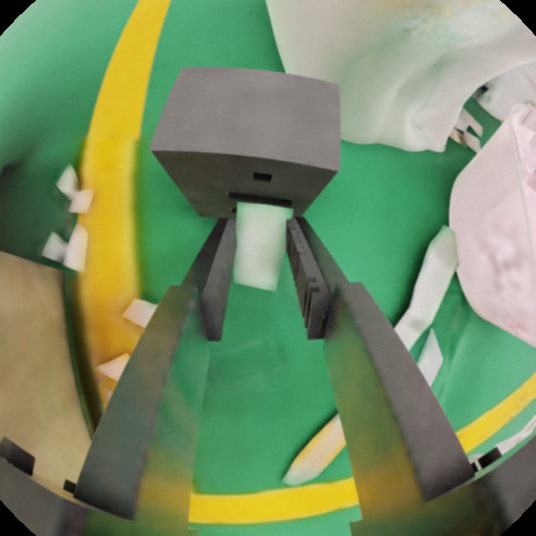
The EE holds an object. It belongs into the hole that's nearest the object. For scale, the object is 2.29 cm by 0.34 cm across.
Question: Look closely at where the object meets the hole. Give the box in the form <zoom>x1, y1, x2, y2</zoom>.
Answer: <zoom>190, 160, 340, 310</zoom>
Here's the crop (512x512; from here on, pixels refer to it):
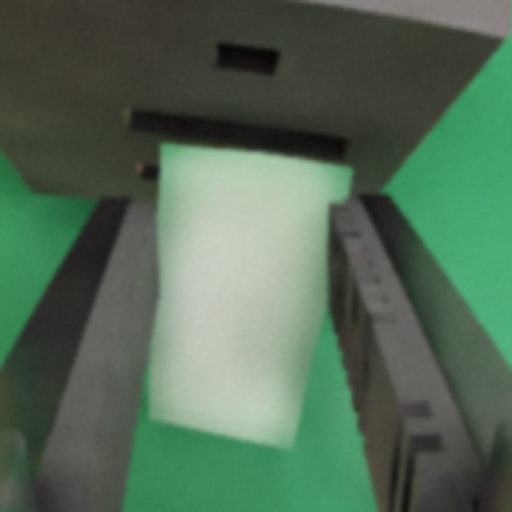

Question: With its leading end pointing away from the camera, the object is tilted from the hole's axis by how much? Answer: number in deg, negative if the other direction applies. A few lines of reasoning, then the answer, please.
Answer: If it were straight, the object would be seen about 72° from end-on
It's seen about 84° from end-on
Its back end leans 84 - 72 = 12° farther from the camera, so its leading end points closer to the camera
Final answer: -12

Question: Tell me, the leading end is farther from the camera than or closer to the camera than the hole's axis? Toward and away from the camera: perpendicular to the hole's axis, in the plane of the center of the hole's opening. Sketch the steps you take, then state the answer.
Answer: Leading end at (257, 153), hole at (236, 134)
Gap along the axis ≈ 3.8 mm
Pushed straight in, it lands at (261, 124)
Its miss has a component of 13.0 px closer to the camera
Scale that way ≈ 2.71 px/mm
Offset = 13.0 / 2.71 = 4.8 mm
Final answer: Closer

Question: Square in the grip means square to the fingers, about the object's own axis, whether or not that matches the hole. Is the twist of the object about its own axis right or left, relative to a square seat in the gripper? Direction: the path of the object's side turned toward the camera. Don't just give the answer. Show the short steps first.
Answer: Across its leading end, its midline runs from (164, 141) to (353, 167)
Square in the fingers, that would run from (162, 140) to (352, 168)
So it's rolled about 7° left
Final answer: Left

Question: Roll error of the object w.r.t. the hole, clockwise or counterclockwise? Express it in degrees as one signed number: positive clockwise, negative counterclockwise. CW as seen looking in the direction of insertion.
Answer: -7

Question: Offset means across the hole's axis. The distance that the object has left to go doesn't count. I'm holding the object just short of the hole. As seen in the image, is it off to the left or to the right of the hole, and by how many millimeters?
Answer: To the right, 2.9 mm

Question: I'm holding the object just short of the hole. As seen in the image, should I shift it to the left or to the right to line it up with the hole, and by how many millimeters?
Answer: To the left, 2.9 mm

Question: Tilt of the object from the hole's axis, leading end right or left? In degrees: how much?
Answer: 1° right

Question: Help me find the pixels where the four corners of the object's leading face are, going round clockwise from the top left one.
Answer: (161, 140), (353, 165), (353, 168), (166, 143)

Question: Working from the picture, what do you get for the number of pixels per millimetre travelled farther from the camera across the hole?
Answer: 2.6

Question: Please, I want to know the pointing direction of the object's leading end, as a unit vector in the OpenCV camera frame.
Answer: [0.14, -0.98, -0.15]

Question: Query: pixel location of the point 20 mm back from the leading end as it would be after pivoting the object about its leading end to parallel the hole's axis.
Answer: (236, 318)
